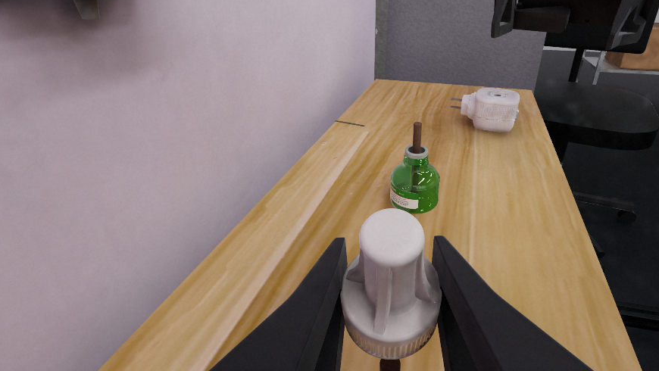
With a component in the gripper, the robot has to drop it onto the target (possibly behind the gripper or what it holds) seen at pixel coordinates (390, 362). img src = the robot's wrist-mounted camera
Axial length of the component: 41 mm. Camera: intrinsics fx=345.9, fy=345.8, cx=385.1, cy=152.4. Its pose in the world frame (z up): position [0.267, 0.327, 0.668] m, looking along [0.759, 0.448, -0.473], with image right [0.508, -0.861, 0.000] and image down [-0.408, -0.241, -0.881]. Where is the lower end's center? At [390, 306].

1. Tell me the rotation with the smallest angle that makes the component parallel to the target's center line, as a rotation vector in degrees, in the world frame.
[-8, 14, 0]
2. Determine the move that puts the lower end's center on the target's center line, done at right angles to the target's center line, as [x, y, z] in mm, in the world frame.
[-1.5, -0.9, 0.0]
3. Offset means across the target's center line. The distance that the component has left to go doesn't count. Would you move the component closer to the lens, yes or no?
Yes
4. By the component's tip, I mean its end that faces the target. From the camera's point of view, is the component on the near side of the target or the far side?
The far side.
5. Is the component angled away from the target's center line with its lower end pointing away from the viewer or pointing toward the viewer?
away
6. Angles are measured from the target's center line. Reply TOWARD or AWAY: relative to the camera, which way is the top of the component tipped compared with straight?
TOWARD
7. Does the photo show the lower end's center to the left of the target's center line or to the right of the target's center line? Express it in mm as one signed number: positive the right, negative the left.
0
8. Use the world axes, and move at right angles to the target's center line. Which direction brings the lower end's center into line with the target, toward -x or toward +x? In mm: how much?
1 mm -x
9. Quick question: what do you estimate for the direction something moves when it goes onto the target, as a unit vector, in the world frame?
[0.00, 0.00, -1.00]
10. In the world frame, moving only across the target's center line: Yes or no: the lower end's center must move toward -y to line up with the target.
yes
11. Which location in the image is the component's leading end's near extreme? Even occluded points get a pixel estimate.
[389, 360]
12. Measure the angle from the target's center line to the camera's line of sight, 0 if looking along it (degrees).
30
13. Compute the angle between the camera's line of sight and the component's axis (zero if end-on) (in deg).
22
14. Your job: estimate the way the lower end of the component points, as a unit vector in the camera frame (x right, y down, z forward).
[0.00, 0.72, 0.69]
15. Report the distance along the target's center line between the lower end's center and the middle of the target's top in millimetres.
27 mm
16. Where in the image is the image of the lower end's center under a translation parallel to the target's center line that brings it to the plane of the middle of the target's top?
[390, 357]
